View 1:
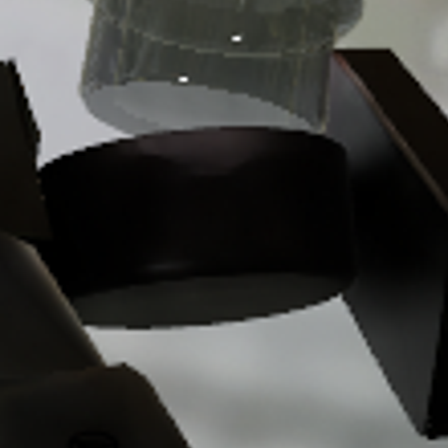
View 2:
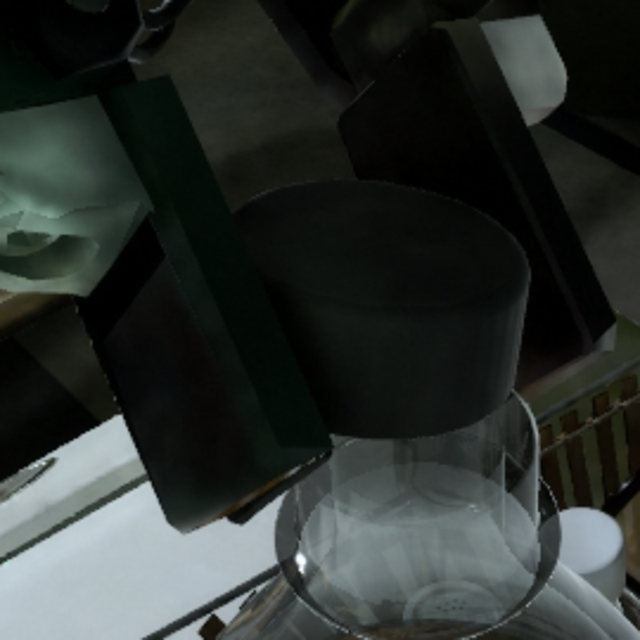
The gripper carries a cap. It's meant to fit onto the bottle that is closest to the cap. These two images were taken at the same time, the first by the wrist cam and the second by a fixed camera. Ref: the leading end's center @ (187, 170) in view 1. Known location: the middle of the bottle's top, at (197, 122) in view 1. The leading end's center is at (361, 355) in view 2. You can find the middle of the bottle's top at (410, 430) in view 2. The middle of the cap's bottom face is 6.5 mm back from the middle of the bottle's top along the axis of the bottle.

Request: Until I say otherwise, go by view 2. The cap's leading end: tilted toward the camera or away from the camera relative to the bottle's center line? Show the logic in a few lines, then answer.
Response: If it were straight, the cap would be seen about 49° from end-on
It's seen about 60° from end-on
Its back end leans 60 - 49 = 11° away from the camera, so its leading end points toward the camera
Answer: toward

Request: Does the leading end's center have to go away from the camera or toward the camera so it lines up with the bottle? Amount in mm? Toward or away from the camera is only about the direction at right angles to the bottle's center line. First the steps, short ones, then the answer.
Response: View 2: leading end at (361, 355), bottle at (410, 430)
View 1: leading end at (187, 170), bottle at (197, 122)
Let g be the gap along the axis, d the offset away from view 2's camera, and s the offset to the right in view 2
s ≈ -4.2 mm
In view 2 it looks 7.5 mm out along the axis: 0.73 g + 0.69 d + 0.01 s = 7.5
In view 1 it looks 4.6 mm out along the axis: 0.96 g - 0.2 d + 0.2 s = 4.6
Solving: g = 6.5 mm, d = 4.0 mm
Answer: toward, 4.0 mm
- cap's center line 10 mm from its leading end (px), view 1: (196, 274)
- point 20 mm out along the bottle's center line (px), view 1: (160, 320)
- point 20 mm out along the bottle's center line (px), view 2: (398, 268)
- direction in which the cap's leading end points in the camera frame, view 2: [-0.10, 0.91, 0.40]
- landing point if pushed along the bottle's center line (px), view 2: (365, 405)
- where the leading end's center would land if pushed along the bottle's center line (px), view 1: (199, 105)

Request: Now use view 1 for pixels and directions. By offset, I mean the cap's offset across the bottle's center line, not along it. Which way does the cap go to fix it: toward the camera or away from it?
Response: Away from the camera, 5.8 mm.

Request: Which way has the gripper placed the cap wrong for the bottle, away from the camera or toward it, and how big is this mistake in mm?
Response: Toward the camera, 5.8 mm.
